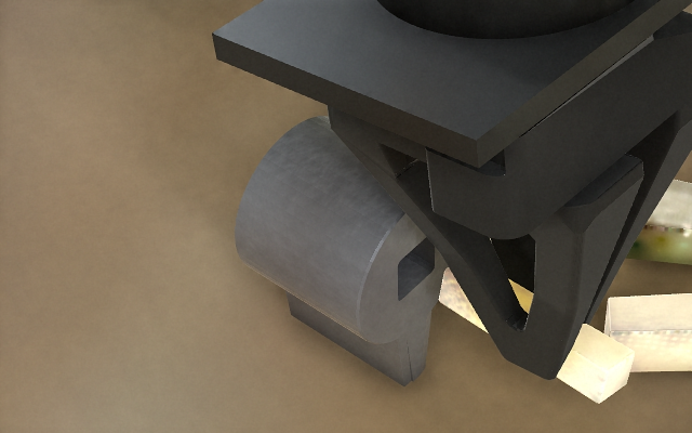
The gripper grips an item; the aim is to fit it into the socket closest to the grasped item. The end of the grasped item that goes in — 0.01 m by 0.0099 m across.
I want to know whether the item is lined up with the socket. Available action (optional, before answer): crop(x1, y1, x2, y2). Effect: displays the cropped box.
crop(360, 180, 510, 330)
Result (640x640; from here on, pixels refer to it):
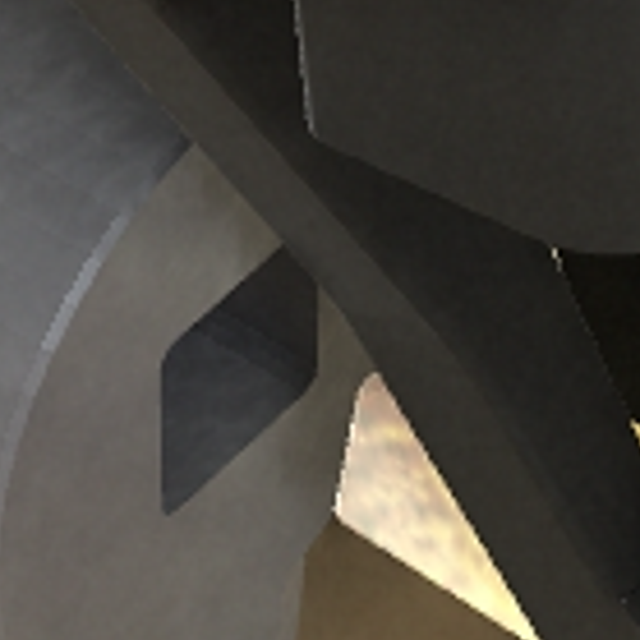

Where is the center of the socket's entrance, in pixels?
(240, 368)

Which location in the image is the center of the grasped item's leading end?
(388, 417)

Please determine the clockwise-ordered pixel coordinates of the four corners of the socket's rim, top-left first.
(159, 350), (319, 212), (317, 385), (162, 523)

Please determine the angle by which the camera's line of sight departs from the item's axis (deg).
66 deg

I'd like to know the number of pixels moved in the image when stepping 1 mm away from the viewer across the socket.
8.1

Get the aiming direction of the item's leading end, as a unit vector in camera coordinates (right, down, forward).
[-0.75, -0.46, 0.47]

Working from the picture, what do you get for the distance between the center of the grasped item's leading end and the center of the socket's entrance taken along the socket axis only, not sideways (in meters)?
0.0067 m

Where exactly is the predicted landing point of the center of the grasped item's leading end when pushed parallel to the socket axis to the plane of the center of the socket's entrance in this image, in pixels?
(292, 361)

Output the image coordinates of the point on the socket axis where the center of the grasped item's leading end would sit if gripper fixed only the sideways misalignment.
(336, 425)

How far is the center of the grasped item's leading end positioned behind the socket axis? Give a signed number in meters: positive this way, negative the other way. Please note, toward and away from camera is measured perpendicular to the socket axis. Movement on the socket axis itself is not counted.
+0.0052

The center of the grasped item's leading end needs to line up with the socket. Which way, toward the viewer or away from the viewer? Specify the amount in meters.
toward, 0.0052 m

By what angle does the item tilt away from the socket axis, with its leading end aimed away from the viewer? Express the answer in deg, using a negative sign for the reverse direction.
-1

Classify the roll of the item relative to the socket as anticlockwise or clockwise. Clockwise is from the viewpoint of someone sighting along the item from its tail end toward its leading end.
clockwise
